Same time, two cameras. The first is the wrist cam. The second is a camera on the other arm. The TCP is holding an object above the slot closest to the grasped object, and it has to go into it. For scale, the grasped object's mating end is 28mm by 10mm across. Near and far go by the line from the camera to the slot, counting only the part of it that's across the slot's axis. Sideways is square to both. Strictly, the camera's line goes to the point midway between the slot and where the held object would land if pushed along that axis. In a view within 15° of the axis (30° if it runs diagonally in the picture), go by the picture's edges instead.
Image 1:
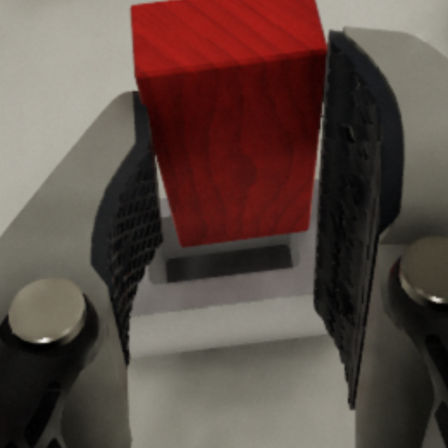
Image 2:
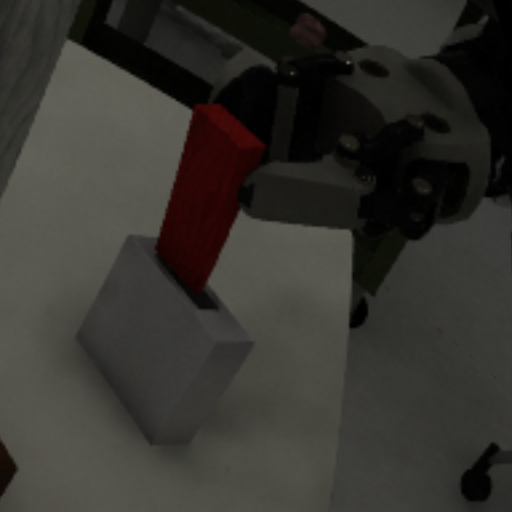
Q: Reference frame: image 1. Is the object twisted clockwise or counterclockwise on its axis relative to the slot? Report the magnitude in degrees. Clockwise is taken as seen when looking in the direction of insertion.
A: 1 degree counterclockwise
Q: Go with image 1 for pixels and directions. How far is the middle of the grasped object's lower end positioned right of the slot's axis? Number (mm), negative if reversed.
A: 5
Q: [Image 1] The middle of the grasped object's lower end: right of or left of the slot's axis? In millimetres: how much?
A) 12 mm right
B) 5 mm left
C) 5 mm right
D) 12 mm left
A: C
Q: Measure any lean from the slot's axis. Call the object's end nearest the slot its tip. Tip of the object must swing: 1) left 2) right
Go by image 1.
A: 2
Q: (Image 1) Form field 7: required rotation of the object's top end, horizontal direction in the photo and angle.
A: Left, 2°
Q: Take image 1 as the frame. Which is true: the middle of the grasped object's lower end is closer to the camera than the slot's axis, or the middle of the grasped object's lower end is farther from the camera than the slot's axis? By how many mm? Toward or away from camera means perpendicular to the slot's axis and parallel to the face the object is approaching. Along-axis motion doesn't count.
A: 2 mm farther
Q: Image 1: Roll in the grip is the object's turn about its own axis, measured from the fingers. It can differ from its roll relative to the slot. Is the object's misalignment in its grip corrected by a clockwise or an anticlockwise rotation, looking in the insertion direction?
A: Clockwise
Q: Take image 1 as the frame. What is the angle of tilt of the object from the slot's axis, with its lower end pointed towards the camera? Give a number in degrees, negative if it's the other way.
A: 9
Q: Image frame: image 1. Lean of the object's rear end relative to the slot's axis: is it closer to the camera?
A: no
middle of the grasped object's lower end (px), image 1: (243,229)
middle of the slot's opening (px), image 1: (221,242)
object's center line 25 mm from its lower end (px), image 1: (238,172)
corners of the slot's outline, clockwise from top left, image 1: (144,219), (291,201), (301,266), (149,285)
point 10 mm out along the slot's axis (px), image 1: (218,229)
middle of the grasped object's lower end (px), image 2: (177,271)
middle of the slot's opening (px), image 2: (187,281)
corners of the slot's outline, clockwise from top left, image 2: (152,253), (175,255), (221,311), (198,309)
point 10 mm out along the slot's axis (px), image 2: (198,262)
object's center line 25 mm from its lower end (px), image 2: (197,219)
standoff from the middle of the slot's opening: 1 mm
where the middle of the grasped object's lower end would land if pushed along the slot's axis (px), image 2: (176,273)
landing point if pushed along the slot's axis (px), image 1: (243,231)
